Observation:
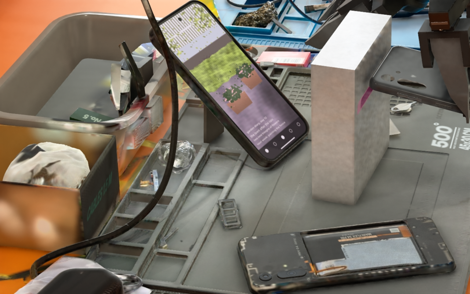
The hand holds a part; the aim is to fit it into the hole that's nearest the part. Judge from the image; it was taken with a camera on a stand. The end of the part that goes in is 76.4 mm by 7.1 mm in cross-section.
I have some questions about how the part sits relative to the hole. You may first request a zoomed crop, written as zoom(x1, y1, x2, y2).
zoom(340, 0, 470, 130)
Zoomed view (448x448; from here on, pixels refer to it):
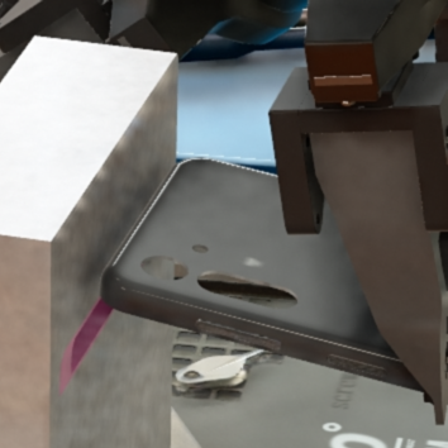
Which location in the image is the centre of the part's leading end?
(135, 223)
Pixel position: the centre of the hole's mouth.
(116, 288)
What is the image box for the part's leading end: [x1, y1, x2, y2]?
[94, 163, 174, 291]
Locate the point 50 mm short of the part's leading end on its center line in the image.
(333, 275)
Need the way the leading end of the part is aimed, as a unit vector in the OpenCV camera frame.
[-0.93, -0.26, 0.26]
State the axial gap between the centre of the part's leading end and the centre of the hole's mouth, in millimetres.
2.4 mm
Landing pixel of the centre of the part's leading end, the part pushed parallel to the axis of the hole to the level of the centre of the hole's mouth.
(126, 222)
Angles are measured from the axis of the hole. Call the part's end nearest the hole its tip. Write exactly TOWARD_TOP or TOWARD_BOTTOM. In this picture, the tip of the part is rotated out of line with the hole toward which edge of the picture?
TOWARD_TOP
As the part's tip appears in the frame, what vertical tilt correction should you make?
Tip tilted down
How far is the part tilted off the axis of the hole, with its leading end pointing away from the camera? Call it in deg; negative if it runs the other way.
-3
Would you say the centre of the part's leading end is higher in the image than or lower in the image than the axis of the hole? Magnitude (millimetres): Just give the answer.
higher, 16.1 mm
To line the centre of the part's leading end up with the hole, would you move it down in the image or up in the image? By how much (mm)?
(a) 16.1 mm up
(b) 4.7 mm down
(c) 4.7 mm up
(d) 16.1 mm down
d
